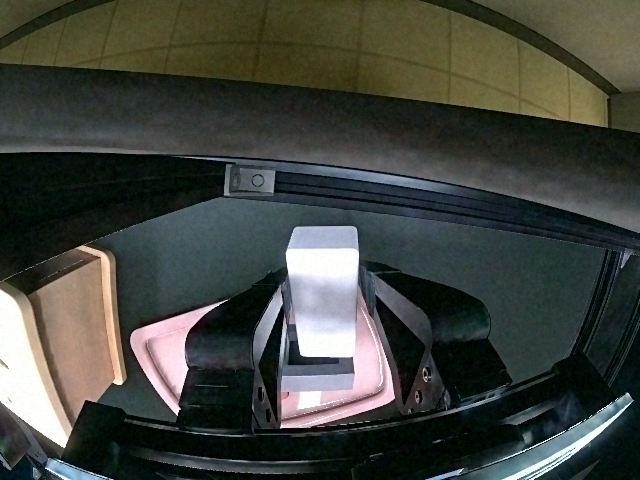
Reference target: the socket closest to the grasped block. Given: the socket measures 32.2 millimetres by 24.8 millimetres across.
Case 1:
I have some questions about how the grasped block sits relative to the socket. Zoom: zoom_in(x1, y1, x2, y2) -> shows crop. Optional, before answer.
zoom_in(240, 190, 450, 400)
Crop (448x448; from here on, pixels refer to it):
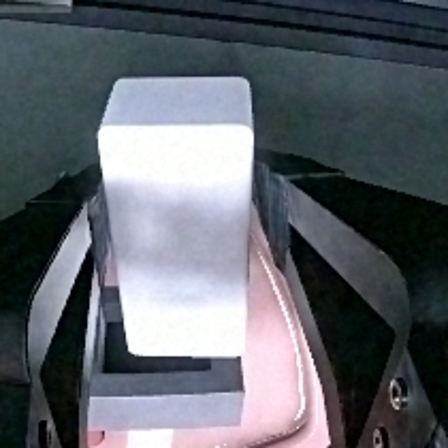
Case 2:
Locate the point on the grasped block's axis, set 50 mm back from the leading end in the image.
(182, 184)
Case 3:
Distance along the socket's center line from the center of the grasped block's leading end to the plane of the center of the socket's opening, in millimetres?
5 mm
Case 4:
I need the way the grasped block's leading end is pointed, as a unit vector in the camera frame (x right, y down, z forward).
[0.05, 0.87, 0.49]
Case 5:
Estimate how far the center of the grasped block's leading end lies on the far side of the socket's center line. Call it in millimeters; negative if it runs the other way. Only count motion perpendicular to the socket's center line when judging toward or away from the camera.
0
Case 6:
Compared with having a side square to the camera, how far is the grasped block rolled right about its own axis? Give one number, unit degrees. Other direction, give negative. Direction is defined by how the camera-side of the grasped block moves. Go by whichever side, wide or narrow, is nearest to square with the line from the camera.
-5
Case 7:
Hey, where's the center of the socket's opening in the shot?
(154, 335)
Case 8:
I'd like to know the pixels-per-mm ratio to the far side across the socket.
2.9
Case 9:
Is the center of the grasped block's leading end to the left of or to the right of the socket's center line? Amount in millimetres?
Right, 10 mm
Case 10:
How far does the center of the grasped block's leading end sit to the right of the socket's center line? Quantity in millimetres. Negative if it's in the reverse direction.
10
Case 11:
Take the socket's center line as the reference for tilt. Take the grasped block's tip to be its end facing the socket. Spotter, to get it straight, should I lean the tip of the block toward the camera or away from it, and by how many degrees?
Away from the camera, 7°
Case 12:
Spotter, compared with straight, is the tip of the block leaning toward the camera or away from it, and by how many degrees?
Toward the camera, 7°
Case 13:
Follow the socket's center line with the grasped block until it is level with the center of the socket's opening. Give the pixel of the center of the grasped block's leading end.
(188, 333)
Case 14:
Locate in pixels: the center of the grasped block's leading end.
(188, 325)
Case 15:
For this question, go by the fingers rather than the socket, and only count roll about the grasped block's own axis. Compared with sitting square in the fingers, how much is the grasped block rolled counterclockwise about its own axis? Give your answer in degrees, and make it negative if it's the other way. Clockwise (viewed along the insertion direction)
-8
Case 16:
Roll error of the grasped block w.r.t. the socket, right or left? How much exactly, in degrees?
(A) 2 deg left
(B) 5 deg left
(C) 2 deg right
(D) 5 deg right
B
